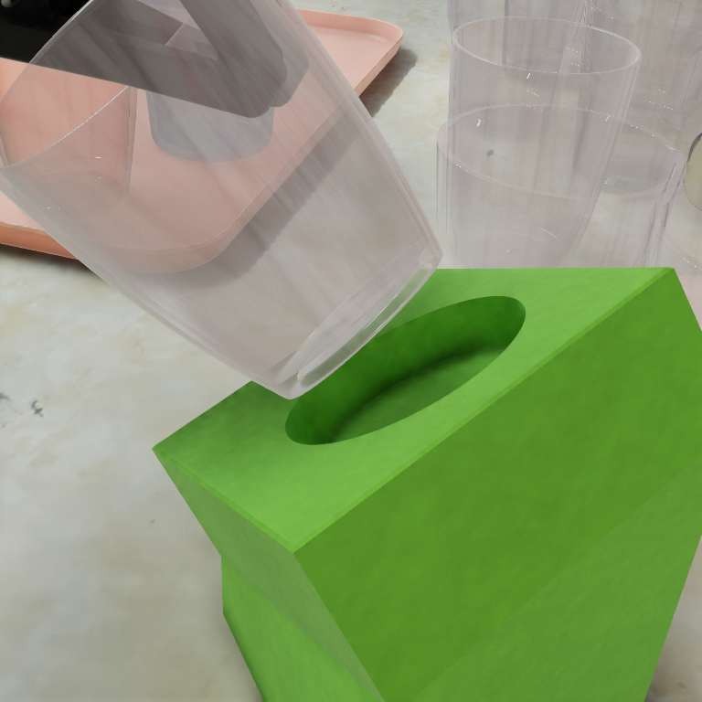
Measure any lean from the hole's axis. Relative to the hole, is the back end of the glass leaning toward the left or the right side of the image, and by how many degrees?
Toward the left side, 15 degrees

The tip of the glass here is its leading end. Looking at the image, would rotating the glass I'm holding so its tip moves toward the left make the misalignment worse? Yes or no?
No

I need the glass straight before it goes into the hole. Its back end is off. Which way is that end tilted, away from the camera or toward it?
Away from the camera.

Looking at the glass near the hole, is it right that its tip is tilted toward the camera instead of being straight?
Yes

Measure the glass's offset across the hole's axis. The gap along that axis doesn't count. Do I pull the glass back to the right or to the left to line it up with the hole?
right

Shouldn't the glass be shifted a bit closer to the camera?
Yes

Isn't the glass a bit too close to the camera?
No

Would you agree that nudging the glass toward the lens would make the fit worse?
No
